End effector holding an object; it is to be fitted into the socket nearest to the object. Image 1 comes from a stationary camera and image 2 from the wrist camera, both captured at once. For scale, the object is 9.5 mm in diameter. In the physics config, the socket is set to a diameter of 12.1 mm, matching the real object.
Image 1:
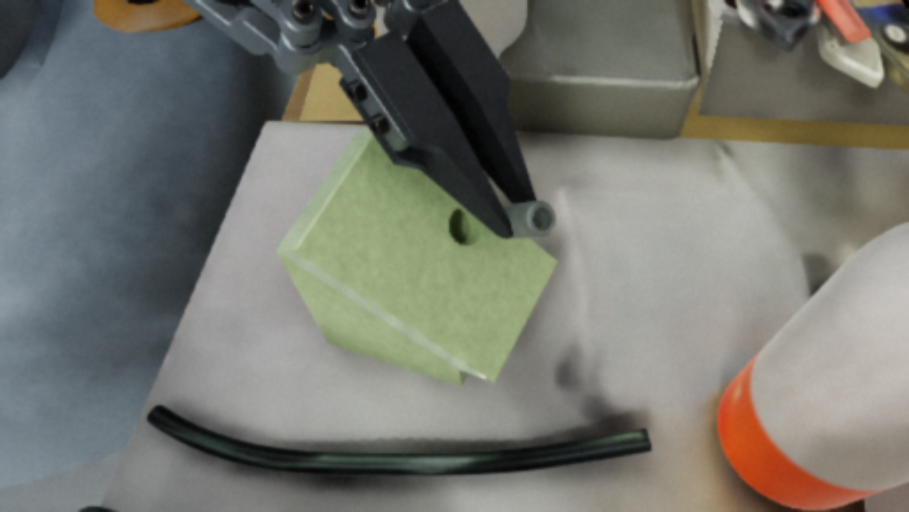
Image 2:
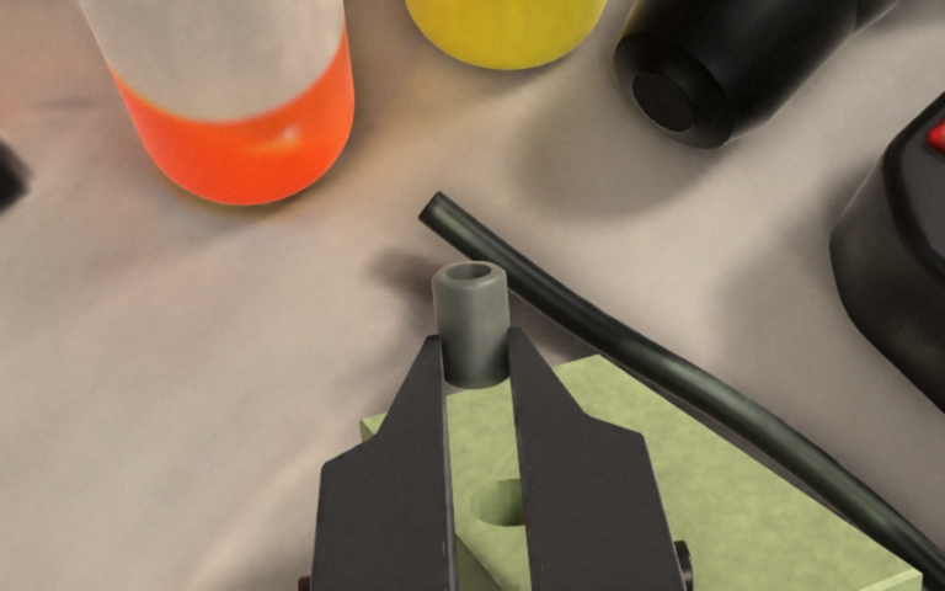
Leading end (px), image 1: x=510, y=221
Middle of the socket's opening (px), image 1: x=466, y=225
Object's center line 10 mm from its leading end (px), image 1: x=531, y=219
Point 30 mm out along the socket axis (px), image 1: x=522, y=220
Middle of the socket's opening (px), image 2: x=512, y=501
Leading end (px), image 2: x=477, y=375
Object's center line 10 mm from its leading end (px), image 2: x=471, y=305
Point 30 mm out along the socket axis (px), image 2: x=497, y=299
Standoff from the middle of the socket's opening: 19 mm
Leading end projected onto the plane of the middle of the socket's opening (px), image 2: x=487, y=497
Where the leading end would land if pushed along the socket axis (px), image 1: x=477, y=224

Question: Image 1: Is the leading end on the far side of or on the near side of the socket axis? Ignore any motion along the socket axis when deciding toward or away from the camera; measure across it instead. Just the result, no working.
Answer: Far side
